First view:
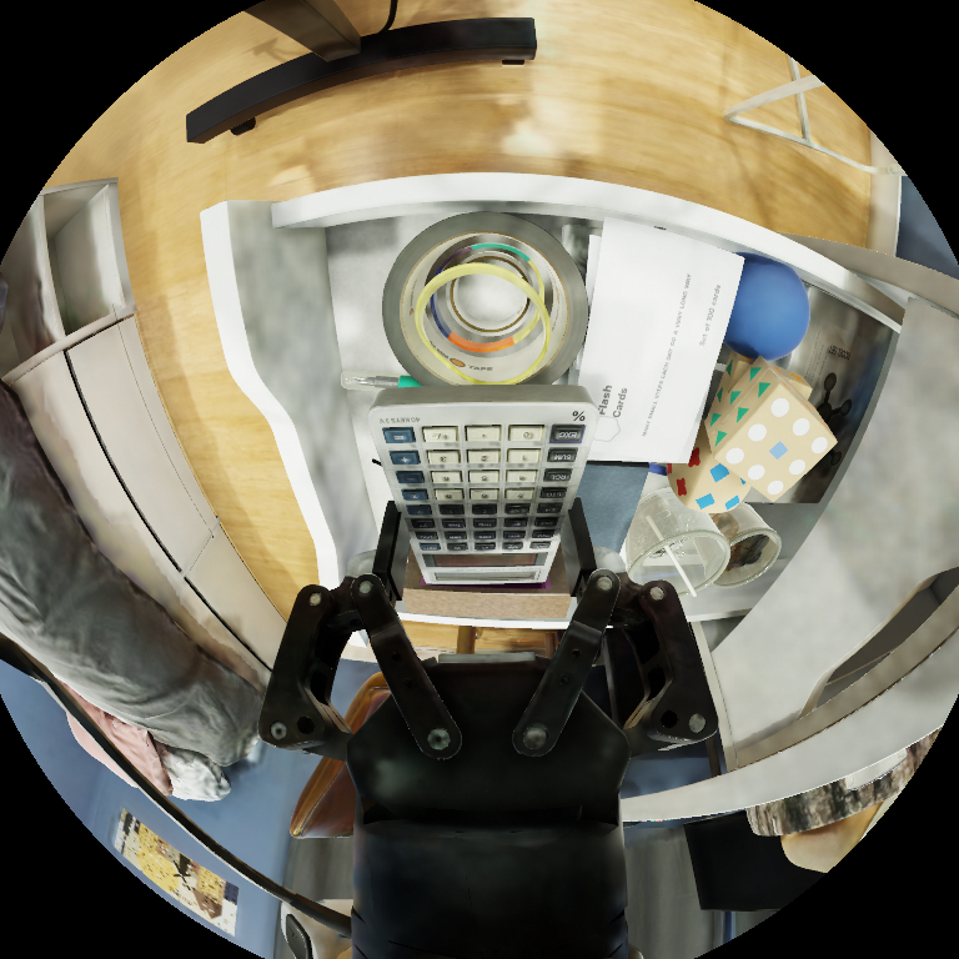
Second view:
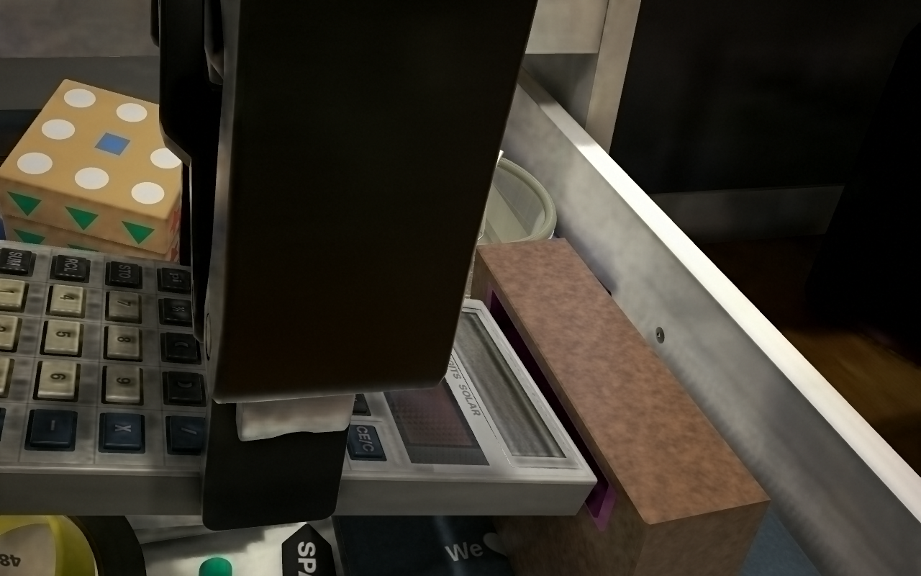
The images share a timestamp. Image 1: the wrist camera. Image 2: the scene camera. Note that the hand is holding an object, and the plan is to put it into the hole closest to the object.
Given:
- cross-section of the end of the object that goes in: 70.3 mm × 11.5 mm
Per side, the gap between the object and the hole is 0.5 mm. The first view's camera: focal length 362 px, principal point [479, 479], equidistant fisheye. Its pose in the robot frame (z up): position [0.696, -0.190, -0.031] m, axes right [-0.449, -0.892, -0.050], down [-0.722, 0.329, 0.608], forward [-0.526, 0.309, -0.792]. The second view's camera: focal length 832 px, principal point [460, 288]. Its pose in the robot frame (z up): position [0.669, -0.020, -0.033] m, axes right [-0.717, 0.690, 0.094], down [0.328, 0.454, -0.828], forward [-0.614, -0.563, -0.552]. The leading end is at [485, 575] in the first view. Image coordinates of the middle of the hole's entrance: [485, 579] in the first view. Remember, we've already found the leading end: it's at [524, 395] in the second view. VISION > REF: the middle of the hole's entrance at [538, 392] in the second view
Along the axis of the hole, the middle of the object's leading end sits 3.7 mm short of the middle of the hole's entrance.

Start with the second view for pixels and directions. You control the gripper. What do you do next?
Tilt the object's tail end 10.6° toward the bottom of the picture and 10.1° to the far side, pivoting on its leading end. Twist it 3.0° clockwise, as seen from its tail end. Then slide it straight in.
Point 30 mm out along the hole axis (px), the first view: [486, 546]
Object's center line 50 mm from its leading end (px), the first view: [485, 534]
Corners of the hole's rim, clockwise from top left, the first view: [428, 568], [544, 572], [545, 588], [425, 584]
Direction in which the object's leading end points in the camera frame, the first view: [0.02, 0.61, 0.79]
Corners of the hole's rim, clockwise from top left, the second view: [492, 289], [608, 483], [597, 524], [487, 326]
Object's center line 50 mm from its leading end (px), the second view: [322, 381]
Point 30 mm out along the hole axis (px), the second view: [418, 410]
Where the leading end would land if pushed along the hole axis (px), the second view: [538, 393]
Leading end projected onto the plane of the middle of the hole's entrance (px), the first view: [485, 579]
